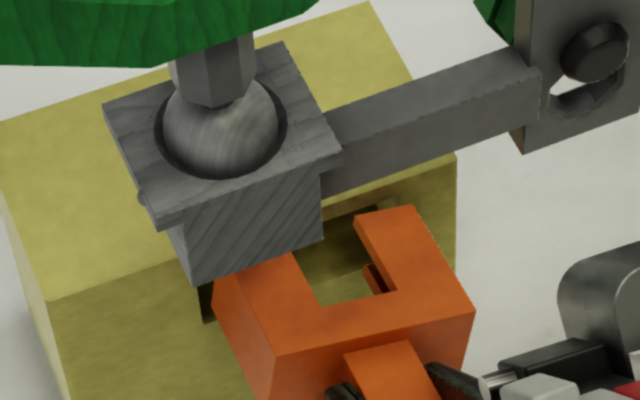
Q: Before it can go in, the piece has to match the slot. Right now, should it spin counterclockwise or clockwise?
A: counterclockwise

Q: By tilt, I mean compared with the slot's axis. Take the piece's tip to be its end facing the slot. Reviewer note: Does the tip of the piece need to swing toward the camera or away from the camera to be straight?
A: The tip needs to swing 5° toward the camera.

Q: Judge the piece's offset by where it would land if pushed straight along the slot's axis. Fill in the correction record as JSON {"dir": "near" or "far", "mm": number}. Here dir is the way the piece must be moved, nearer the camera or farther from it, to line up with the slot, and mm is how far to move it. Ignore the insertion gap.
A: {"dir": "far", "mm": 9.4}

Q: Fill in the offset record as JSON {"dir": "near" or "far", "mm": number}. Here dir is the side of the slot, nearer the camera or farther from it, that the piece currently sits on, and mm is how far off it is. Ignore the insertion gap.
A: {"dir": "near", "mm": 9.4}

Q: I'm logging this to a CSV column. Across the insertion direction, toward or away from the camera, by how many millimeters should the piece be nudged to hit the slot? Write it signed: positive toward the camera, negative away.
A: -9.4

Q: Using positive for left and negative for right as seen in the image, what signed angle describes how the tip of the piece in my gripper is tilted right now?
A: 2°

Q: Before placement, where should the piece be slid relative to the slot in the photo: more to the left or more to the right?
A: It should be slid more to the left.
